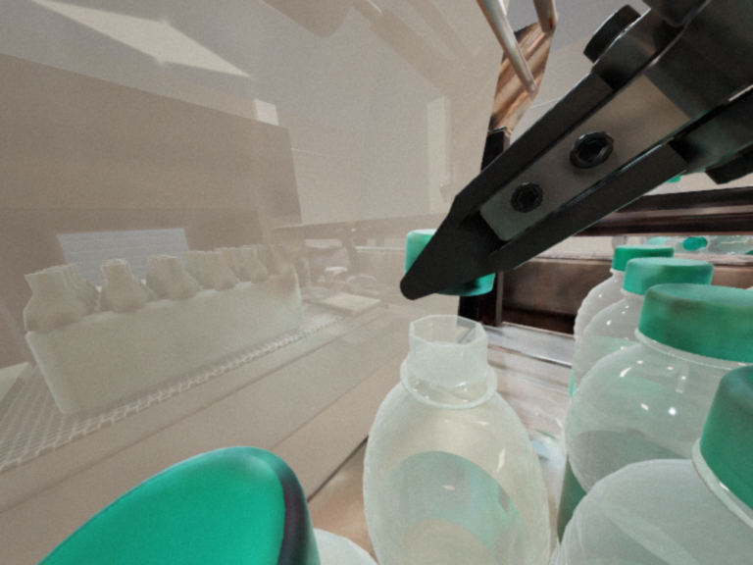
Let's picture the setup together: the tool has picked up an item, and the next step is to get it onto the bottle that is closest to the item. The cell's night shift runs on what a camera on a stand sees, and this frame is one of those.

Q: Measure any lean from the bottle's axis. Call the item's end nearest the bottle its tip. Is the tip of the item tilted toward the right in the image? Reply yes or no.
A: no
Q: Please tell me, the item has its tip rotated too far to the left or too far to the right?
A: Too far to the left.
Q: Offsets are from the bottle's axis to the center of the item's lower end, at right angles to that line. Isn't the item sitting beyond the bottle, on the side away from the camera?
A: Yes
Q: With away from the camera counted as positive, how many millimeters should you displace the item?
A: -12.2 mm
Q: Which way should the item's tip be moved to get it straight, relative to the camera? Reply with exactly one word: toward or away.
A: toward
